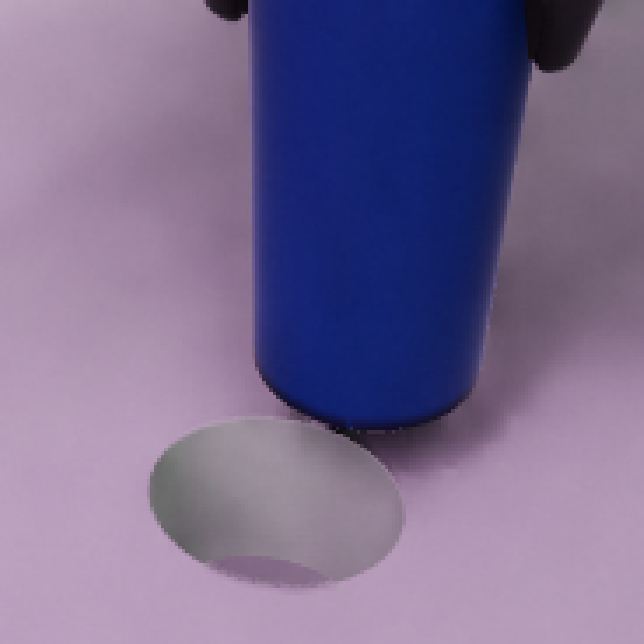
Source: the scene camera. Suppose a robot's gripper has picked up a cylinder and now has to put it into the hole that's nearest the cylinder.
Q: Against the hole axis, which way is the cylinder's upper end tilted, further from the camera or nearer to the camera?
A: nearer
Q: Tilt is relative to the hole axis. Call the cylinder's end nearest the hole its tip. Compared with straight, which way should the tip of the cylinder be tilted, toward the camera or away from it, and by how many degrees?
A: Toward the camera, 6°
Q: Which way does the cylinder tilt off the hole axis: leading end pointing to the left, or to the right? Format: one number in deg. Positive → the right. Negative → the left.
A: 5
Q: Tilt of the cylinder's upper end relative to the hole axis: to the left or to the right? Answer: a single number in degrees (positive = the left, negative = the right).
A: 5
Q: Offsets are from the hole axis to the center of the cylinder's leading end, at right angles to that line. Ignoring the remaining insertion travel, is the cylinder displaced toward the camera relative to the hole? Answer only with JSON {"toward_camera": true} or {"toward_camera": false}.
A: {"toward_camera": false}
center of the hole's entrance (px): [279, 495]
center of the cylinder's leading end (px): [367, 358]
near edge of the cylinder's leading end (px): [358, 436]
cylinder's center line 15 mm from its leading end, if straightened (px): [406, 140]
